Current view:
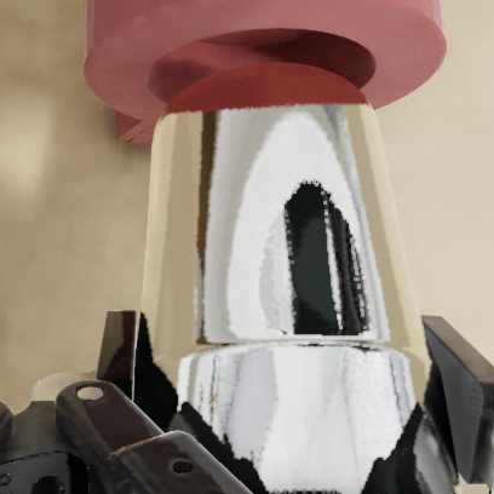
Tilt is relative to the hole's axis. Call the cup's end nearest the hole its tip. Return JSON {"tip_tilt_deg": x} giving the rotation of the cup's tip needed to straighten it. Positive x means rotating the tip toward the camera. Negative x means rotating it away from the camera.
{"tip_tilt_deg": 15}
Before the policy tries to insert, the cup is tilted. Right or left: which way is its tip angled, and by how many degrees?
Left, 2 degrees
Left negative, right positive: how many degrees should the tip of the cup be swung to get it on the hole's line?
2°
